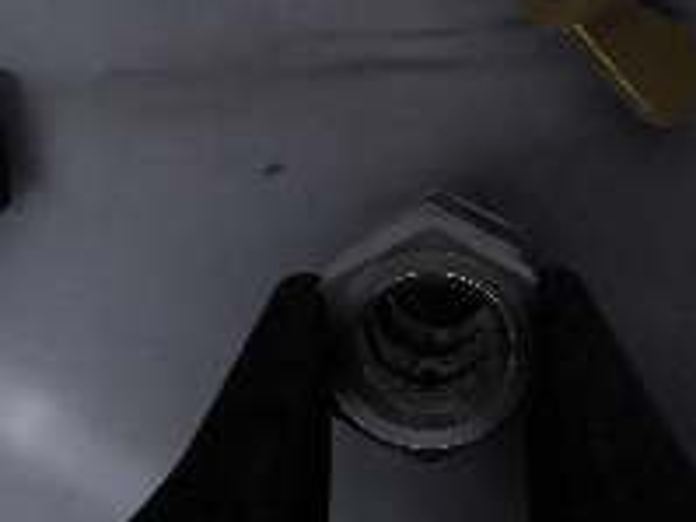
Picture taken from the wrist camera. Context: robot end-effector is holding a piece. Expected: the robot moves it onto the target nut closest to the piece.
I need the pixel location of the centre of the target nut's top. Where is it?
(429, 320)

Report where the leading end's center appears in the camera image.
(428, 323)

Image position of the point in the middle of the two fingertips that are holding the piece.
(428, 321)

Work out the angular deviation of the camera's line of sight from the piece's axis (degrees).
15.2°

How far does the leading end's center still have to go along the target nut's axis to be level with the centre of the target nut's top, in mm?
Unclear when looking along the axis: probably 0 to 8 mm. A look from the side would settle it.

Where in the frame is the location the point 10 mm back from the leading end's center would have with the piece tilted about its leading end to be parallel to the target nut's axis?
(428, 343)

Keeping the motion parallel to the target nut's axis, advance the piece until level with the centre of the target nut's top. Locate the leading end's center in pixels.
(428, 317)

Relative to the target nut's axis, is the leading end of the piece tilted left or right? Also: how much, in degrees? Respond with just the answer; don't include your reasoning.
left, 0.8°

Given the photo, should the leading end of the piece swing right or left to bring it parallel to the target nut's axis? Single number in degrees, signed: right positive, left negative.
0.8

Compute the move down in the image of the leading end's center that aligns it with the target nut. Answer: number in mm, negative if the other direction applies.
0

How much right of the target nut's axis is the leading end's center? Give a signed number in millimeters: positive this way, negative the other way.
0
